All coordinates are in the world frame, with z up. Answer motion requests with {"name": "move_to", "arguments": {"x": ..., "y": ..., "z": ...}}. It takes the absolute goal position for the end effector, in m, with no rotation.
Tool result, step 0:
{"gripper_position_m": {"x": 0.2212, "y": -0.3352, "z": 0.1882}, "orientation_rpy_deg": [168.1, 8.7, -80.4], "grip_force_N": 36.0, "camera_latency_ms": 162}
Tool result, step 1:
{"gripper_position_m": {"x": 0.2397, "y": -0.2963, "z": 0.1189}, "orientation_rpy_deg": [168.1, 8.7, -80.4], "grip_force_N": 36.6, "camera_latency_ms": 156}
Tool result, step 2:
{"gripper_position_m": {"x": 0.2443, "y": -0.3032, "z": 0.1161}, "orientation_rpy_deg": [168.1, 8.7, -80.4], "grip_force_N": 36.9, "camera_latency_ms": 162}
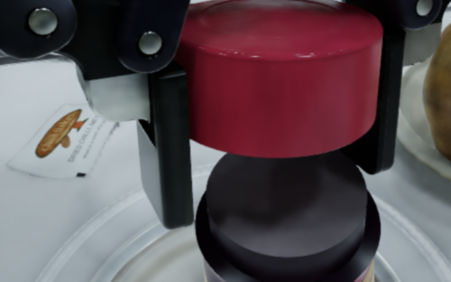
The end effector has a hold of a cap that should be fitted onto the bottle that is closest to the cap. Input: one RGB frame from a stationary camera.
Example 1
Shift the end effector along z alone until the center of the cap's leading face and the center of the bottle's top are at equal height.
{"name": "move_to", "arguments": {"x": 0.2443, "y": -0.3032, "z": 0.0904}}

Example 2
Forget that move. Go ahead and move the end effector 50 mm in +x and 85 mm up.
{"name": "move_to", "arguments": {"x": 0.2943, "y": -0.3032, "z": 0.2011}}
